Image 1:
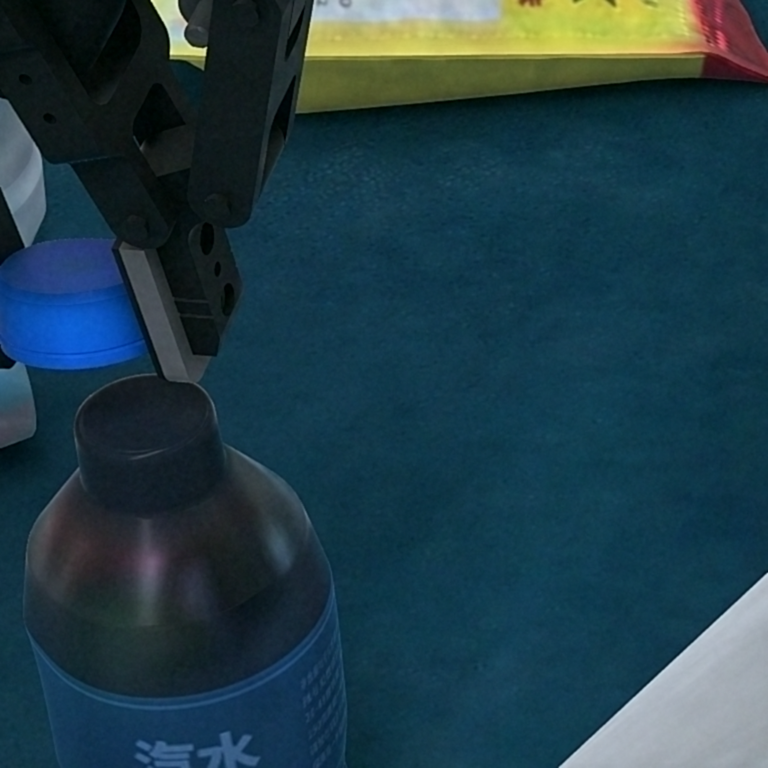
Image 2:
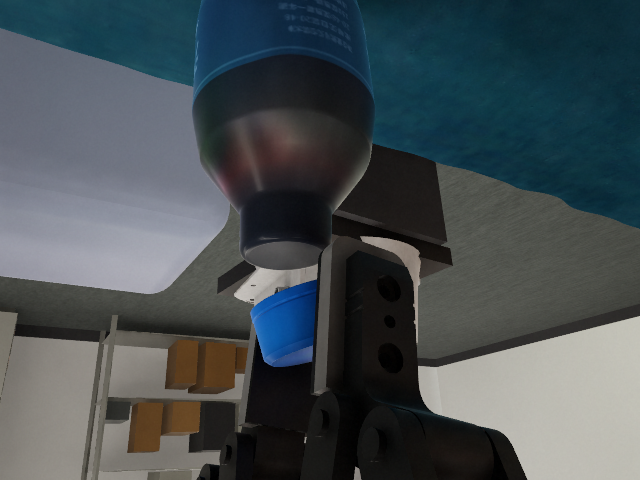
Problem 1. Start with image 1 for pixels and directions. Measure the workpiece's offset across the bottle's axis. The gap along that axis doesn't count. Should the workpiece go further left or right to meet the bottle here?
right

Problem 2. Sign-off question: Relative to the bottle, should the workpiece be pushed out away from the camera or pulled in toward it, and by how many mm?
In toward the camera, 7 mm

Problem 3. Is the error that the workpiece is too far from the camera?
Yes

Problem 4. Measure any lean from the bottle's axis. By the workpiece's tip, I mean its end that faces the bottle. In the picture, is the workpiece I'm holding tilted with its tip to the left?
Yes

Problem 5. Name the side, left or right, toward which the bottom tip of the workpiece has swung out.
left

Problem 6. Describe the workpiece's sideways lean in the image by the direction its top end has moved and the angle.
Right, 3°

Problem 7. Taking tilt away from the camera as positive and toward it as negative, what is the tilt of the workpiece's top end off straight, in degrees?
+13°

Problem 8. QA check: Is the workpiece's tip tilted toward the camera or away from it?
The tip is tilted 13° toward the camera.

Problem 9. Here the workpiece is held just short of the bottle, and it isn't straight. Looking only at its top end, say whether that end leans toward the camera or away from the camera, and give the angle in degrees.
Away from the camera, 13°
